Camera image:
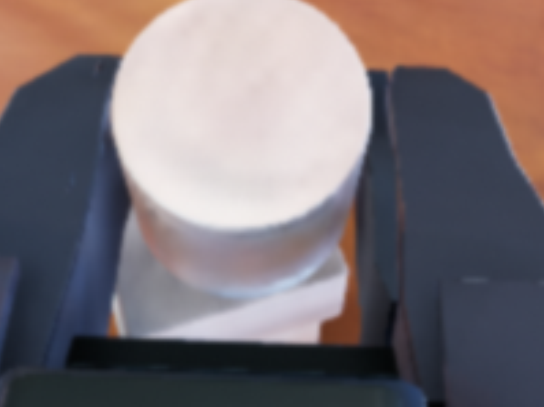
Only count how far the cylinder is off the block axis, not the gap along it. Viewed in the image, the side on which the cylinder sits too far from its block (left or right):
Right
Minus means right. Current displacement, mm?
-4.5 mm
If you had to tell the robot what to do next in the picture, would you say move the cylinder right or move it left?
I'd say move it left.
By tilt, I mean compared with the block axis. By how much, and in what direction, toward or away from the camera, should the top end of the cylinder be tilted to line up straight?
9° away from the camera
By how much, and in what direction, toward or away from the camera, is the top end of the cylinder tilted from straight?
9° toward the camera
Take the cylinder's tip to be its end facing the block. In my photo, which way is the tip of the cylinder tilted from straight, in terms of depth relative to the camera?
Away from the camera
